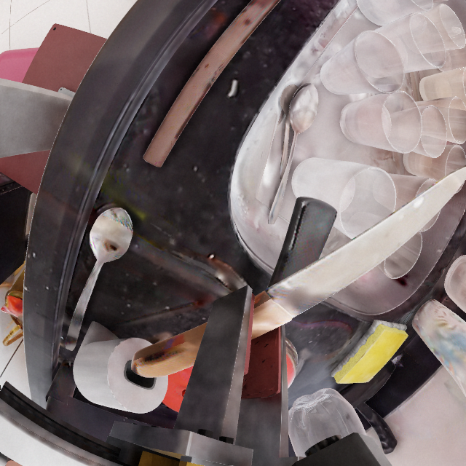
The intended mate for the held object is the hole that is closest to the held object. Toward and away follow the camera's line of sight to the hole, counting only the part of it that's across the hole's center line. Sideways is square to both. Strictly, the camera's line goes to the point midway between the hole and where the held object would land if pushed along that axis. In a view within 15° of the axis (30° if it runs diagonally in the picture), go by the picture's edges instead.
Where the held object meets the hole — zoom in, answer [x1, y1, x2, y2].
[80, 310, 230, 460]
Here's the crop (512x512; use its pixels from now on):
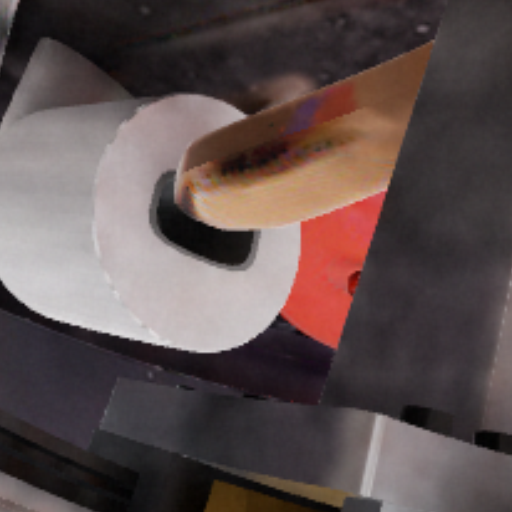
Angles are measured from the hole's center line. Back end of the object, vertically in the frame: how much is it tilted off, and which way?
12°, up
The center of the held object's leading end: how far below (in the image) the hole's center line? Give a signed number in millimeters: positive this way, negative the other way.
-5.8
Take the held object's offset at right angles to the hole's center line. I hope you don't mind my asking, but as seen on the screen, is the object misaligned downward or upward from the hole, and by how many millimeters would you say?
Upward, 5.8 mm
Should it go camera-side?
No.
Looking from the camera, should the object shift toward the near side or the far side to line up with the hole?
Far side
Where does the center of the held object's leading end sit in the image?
(204, 197)
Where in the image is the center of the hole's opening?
(207, 222)
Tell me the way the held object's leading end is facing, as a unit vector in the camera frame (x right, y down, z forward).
[-0.79, 0.55, 0.27]
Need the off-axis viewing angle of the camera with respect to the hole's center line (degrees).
40°
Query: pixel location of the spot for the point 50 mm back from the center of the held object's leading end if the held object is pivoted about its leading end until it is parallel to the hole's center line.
(387, 187)
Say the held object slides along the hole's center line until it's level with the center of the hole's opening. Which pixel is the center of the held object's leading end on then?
(178, 197)
